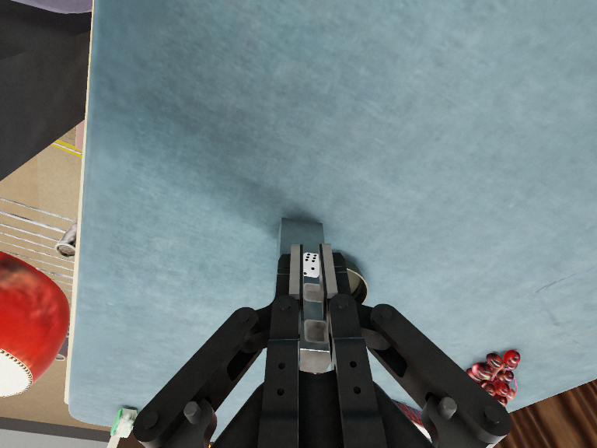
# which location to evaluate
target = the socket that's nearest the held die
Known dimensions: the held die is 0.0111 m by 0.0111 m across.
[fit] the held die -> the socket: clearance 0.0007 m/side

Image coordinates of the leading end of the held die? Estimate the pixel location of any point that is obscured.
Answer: (311, 271)

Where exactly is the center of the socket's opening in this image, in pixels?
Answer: (314, 292)

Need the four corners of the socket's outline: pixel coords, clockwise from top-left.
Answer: (304, 283), (322, 286), (324, 301), (305, 299)

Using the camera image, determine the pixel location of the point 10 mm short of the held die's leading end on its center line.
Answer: (311, 259)

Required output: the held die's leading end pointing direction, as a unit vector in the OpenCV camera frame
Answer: [0.03, 0.83, 0.55]

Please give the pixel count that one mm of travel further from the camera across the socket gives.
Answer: 1.2

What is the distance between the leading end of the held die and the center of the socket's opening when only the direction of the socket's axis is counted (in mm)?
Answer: 22.1 mm

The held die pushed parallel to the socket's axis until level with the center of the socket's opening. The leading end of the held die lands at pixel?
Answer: (303, 294)

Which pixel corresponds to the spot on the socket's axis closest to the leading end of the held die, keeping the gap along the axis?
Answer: (322, 270)

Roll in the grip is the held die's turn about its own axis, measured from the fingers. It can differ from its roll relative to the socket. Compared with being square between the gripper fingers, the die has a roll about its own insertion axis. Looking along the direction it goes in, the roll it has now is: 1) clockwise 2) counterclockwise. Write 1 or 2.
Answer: 1

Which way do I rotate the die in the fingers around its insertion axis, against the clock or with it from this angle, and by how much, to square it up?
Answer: Against the clock, 15.0°

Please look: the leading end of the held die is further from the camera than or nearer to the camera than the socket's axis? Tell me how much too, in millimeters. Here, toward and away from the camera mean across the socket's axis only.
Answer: Nearer, 4.3 mm

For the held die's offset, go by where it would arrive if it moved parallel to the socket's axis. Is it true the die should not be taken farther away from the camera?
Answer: No

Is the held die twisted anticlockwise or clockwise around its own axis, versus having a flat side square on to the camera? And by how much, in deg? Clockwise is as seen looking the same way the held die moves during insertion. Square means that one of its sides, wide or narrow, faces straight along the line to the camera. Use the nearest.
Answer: Clockwise, 13.6°

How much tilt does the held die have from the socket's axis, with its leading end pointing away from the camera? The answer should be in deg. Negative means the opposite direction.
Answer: -2.9

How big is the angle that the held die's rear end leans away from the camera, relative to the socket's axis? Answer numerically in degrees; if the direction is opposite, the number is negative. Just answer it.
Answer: 2.9

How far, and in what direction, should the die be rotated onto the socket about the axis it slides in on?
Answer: 15.9 degrees counterclockwise

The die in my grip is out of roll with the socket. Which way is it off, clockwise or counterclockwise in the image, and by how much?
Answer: Clockwise, by 15.9°.

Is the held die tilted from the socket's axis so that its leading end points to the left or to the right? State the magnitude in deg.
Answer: Right, 14.2°

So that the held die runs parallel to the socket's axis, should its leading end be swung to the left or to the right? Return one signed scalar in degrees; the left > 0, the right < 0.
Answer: 14.2

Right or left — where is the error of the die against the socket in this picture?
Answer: Left
